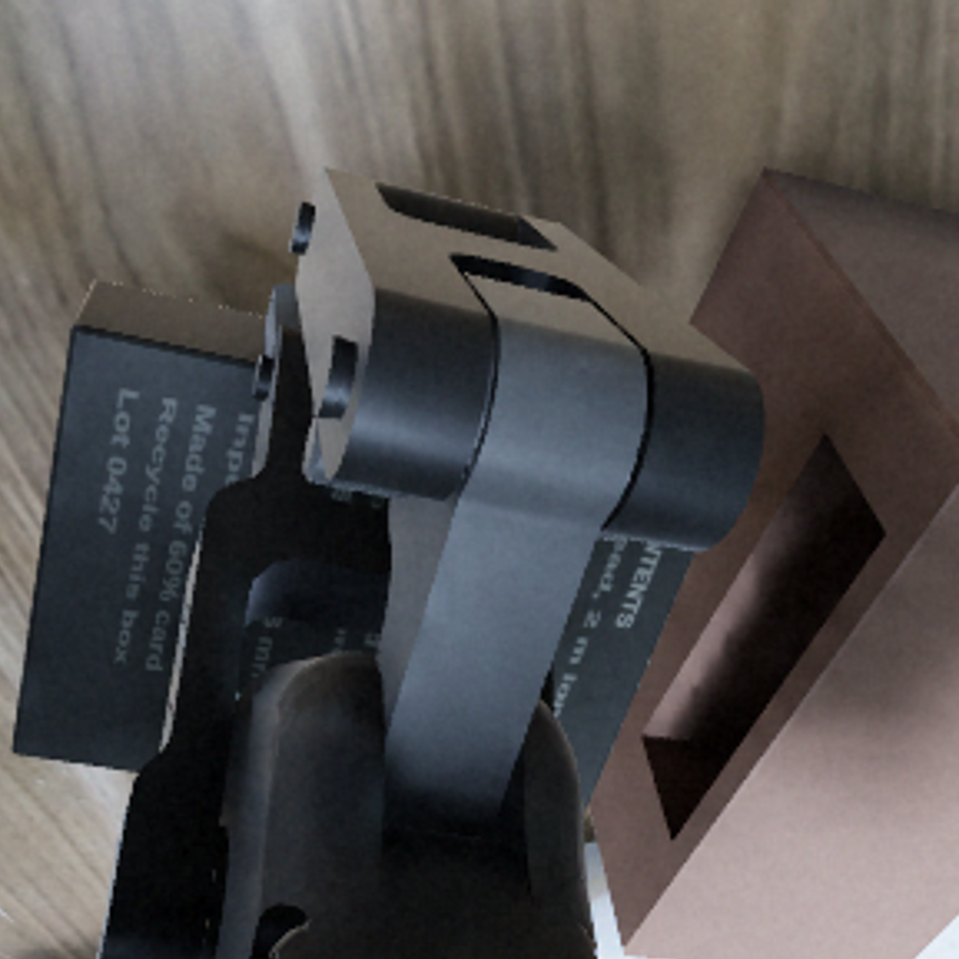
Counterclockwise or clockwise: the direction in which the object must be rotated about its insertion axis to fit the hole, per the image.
clockwise
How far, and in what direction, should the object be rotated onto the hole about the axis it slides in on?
12.4 degrees clockwise
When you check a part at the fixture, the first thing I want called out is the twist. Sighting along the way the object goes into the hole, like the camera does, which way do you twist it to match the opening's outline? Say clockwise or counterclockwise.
clockwise
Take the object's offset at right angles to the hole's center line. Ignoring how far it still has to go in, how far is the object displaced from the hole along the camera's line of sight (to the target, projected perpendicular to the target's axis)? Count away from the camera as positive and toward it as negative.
+2.0 mm
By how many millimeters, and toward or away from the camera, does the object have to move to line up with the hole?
2.0 mm toward the camera.
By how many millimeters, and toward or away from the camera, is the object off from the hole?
2.0 mm away from the camera.
